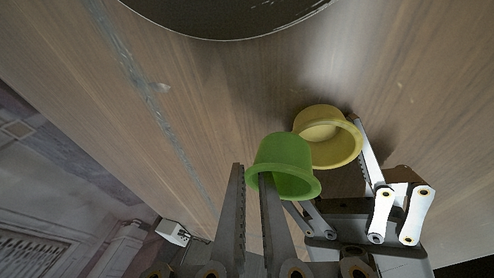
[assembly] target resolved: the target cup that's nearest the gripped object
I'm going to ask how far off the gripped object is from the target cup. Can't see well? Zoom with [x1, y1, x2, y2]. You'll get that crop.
[180, 20, 400, 240]
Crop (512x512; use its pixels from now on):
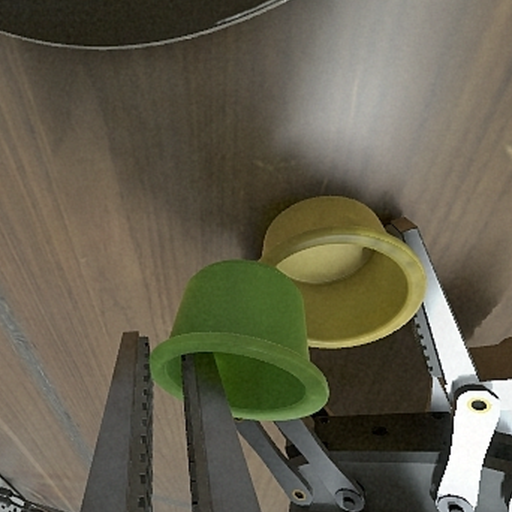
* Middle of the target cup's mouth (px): (329, 299)

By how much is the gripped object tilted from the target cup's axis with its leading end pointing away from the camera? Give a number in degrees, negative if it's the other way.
-9

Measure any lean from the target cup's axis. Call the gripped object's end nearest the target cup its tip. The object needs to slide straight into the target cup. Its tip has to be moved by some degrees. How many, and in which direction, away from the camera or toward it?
9 degrees, away from the camera.
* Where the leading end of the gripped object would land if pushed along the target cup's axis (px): (242, 285)
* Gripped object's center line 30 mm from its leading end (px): (232, 374)
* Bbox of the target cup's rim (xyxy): [260, 245, 409, 342]
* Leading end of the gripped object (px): (241, 294)
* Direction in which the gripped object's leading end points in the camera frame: [0.24, -0.76, 0.60]

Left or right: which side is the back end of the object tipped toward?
Left
